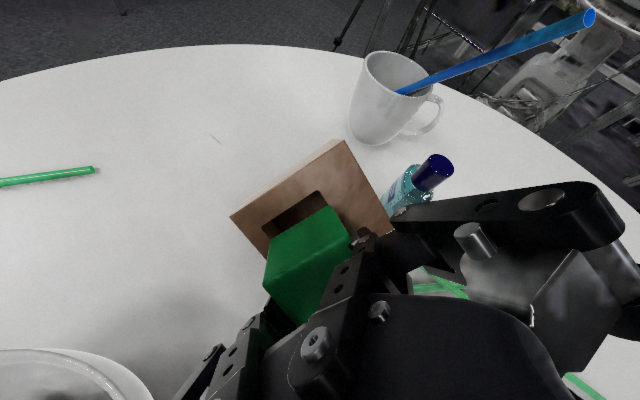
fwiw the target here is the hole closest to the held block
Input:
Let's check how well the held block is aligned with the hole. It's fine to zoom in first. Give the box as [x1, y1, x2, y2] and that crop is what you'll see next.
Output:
[220, 130, 430, 340]
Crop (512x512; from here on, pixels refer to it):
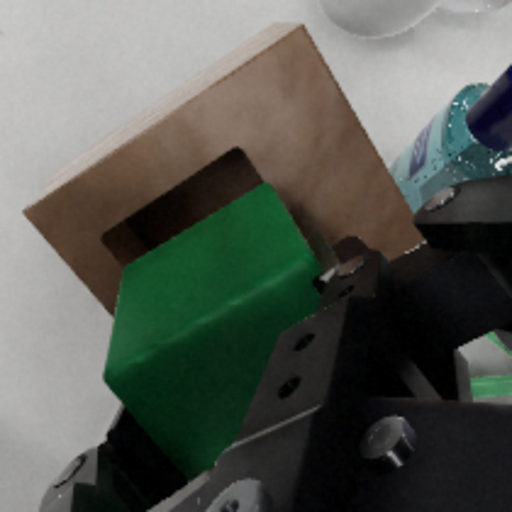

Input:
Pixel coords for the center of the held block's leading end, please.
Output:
(237, 286)

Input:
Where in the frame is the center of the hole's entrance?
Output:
(215, 254)

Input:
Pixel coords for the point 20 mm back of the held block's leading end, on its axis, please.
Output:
(246, 323)

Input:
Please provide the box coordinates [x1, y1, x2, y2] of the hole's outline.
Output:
[97, 144, 324, 353]

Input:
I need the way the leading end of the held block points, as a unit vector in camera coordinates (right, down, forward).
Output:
[-0.13, -0.28, 0.95]

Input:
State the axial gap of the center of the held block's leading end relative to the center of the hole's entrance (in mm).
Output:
7

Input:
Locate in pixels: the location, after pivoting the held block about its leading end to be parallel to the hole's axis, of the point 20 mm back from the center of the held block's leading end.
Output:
(244, 323)

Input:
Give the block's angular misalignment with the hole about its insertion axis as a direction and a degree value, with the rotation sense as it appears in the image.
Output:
clockwise 2.6 deg

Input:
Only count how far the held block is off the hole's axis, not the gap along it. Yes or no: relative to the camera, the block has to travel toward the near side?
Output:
Yes

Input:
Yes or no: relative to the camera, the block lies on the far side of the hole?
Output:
Yes

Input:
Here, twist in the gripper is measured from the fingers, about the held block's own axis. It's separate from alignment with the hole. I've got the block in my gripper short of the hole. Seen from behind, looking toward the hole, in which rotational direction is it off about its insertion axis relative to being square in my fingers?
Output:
Clockwise

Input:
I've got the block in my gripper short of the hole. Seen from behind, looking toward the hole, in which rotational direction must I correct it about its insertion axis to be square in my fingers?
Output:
Counter-clockwise

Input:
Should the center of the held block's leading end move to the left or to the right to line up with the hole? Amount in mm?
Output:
5 mm left
